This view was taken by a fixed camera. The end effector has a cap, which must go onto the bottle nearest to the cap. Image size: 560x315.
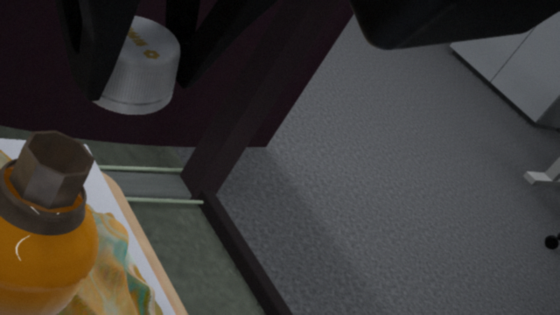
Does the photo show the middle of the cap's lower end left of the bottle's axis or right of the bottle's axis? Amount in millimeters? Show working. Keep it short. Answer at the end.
Leading end at (126, 86), bottle at (60, 152)
Gap along the axis ≈ 36.6 mm
Pushed straight on, it lands at (85, 166)
Its miss has a component of 28.7 px right
Scale that way ≈ 2.89 px/mm
Offset = 28.7 / 2.89 = 9.9 mm
=> 9.9 mm right
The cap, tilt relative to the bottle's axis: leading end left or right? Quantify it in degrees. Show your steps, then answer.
Leading end at (126, 86)
10 mm back along its center line: (130, 61)
If it were straight, that would be at (138, 62)
The difference has a component of 7.2 px left
At about 3.15 px/mm, that's 7.2 / 3.15 = 2.3 mm
Its upper end leans asin(2.3 / 10) = 13° that way, so its leading end points right
=> 13° right
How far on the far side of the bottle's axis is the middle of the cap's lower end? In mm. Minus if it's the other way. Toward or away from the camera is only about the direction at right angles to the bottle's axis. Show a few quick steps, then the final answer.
Leading end at (126, 86), bottle at (60, 152)
Gap along the axis ≈ 36.6 mm
Pushed straight on, it lands at (85, 166)
Its miss has a component of 1.7 px toward the camera
Scale that way ≈ 1.62 px/mm
Offset = 1.7 / 1.62 = 1.0 mm
=> -1.0
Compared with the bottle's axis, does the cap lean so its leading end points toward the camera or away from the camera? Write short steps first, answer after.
Leading end at (126, 86)
10 mm back along its center line: (130, 61)
If it were straight, that would be at (138, 62)
The difference has a component of 1.8 px toward the camera
At about 1.32 px/mm, that's 1.8 / 1.32 = 1.4 mm
Its upper end leans asin(1.4 / 10) = 8° that way, so its leading end points away from the camera
=> Away
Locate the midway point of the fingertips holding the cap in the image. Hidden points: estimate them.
(133, 83)
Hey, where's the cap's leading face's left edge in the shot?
(80, 73)
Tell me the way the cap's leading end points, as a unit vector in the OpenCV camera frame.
[-0.29, 0.74, 0.61]
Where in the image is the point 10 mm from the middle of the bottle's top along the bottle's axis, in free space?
(70, 131)
